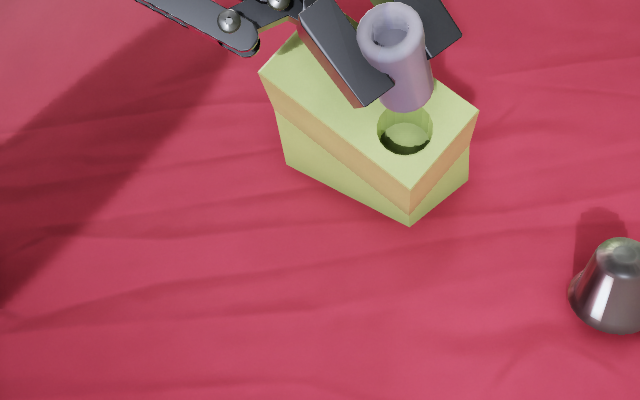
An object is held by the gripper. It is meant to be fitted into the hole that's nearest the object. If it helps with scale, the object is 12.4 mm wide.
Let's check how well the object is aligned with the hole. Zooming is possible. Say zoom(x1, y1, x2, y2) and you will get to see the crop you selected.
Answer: zoom(280, 0, 510, 230)
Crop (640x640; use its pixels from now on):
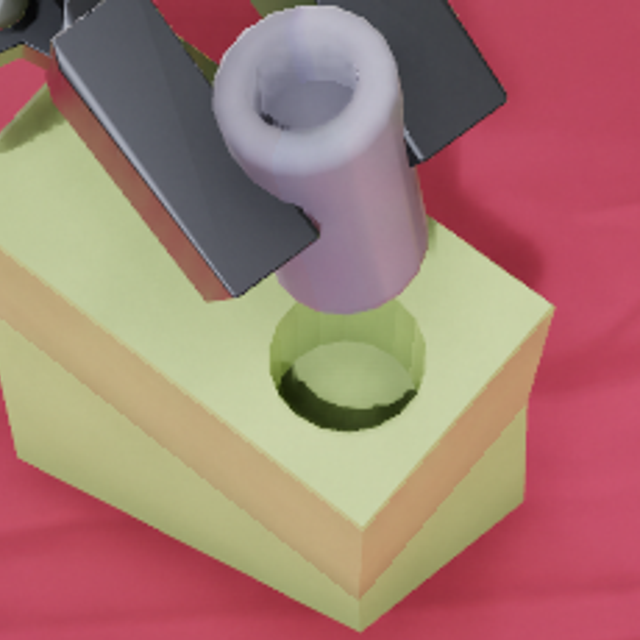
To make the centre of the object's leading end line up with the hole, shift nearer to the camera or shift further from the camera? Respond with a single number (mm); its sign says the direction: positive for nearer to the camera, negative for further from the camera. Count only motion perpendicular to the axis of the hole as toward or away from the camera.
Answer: 3
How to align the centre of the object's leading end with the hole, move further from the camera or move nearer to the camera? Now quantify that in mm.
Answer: nearer, 3 mm
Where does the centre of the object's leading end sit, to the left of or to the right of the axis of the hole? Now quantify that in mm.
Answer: 0 mm
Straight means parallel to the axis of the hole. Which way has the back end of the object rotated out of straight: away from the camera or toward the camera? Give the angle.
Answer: Away from the camera, 2°
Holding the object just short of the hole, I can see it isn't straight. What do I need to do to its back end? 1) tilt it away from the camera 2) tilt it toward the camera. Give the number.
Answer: 2
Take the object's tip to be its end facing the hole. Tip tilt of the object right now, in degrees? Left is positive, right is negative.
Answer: -8°
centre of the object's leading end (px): (349, 245)
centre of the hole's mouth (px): (347, 357)
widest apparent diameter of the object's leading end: 159 px
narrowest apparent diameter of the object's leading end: 141 px
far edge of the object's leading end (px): (351, 174)
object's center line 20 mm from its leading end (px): (312, 117)
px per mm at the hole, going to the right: 11.8
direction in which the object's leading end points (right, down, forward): [0.24, 0.29, 0.93]
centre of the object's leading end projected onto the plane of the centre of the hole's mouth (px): (347, 324)
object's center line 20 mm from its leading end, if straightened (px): (352, 124)
